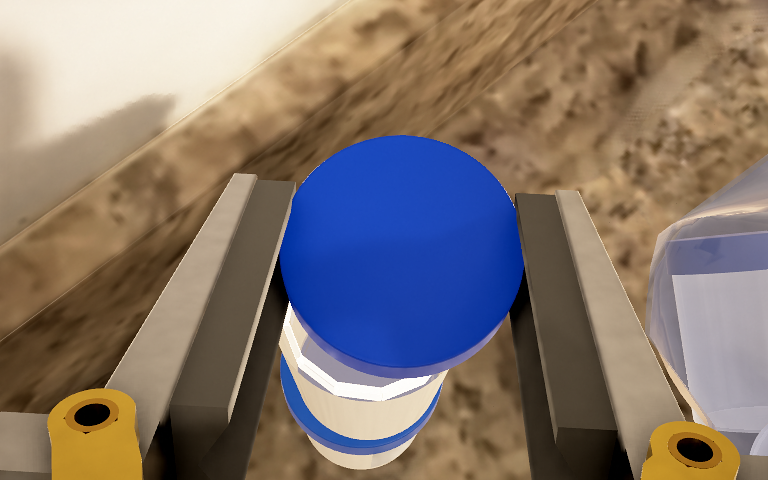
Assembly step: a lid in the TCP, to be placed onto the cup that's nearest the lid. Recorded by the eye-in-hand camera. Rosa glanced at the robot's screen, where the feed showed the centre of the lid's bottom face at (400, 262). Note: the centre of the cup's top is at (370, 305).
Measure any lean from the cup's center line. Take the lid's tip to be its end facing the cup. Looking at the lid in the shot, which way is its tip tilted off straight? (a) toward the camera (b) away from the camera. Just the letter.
b
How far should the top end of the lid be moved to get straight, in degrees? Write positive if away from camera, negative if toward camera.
+4°
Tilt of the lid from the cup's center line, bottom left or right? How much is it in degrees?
1 deg right
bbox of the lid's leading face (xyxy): [283, 155, 516, 378]
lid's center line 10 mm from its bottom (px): (402, 246)
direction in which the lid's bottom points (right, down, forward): [-0.01, 0.32, 0.95]
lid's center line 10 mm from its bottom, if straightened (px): (403, 242)
